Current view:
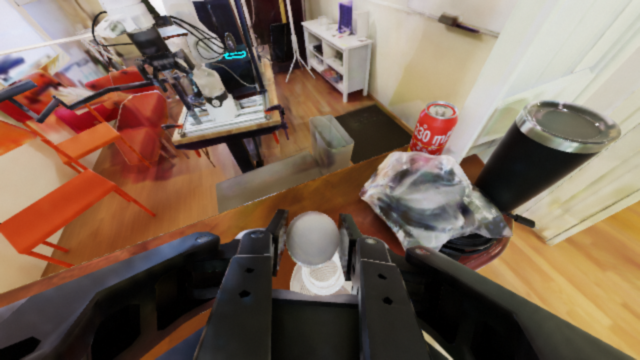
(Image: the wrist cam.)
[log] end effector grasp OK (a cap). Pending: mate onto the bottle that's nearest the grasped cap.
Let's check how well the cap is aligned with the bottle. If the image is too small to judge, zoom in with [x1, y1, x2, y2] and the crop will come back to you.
[260, 200, 360, 300]
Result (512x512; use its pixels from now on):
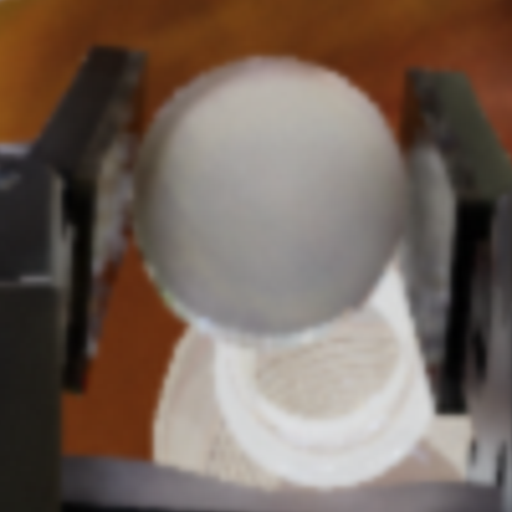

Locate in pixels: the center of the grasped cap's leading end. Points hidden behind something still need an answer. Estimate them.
(267, 213)

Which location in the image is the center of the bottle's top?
(319, 328)

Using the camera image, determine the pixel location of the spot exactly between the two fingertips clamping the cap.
(271, 133)

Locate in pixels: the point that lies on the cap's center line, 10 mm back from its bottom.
(269, 196)

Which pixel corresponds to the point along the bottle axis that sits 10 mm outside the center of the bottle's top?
(313, 301)

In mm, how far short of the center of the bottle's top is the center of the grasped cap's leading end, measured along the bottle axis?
23.5 mm

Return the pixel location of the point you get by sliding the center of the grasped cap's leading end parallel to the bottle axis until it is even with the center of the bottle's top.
(286, 285)

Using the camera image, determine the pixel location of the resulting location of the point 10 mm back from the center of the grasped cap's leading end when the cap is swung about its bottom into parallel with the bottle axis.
(257, 176)

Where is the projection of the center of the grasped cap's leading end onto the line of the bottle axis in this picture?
(304, 260)

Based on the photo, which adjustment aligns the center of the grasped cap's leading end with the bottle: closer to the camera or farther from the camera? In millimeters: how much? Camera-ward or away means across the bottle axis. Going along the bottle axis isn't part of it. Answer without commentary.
6.7 mm closer

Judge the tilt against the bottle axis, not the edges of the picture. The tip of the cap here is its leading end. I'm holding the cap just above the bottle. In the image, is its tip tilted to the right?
No

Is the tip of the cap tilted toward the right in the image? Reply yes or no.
no

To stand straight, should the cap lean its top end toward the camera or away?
away

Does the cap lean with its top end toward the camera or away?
toward
